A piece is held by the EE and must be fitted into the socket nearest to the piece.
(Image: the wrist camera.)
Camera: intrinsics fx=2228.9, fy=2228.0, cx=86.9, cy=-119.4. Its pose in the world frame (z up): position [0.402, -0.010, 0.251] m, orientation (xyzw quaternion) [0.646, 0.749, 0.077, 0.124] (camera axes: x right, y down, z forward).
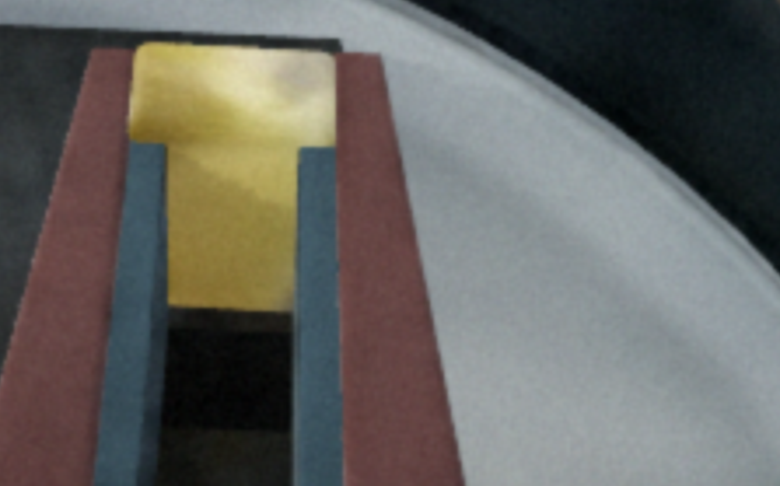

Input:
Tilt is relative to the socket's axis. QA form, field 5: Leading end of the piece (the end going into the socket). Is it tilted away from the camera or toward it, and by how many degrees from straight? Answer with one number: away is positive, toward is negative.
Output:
14°

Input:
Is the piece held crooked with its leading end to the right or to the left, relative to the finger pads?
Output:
Left

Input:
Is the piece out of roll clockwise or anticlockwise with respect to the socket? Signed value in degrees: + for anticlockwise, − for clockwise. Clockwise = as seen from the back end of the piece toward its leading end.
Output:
-3

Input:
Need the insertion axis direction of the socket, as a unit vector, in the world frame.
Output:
[0.99, 0.10, 0.00]

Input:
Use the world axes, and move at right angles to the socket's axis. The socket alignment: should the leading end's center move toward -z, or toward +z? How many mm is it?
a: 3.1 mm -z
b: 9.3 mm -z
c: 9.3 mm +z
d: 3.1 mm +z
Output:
c

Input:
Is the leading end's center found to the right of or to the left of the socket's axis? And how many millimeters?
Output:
0.1 mm right

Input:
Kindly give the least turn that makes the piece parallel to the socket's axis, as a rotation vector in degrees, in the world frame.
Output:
[1, -14, 0]

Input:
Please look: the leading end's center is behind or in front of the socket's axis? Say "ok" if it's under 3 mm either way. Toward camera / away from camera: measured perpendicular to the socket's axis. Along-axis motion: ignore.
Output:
Behind
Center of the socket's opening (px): x=218, y=377
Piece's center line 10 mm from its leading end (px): x=230, y=175
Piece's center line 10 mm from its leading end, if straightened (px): x=231, y=160
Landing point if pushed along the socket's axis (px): x=221, y=327
